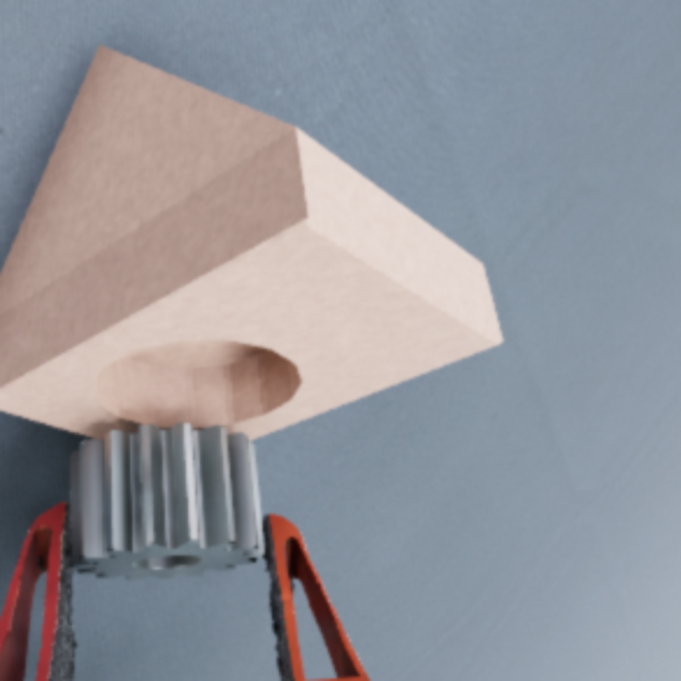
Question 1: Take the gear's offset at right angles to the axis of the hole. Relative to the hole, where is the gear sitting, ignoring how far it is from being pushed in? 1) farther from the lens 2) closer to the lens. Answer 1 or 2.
1

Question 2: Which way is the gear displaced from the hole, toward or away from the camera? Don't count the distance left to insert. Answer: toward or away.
away

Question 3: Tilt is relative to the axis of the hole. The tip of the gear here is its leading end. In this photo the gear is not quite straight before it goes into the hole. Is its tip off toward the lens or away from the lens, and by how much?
Toward the lens, 3.4°

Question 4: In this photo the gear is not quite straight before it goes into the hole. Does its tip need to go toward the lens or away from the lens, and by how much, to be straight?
Away from the lens, 3.4°

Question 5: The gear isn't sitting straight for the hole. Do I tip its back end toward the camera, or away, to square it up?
Toward

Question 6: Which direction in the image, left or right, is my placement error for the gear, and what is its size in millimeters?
Left, 8.0 mm

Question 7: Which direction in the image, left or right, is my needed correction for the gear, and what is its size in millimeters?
Right, 8.0 mm

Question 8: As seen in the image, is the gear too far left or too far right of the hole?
Too far left
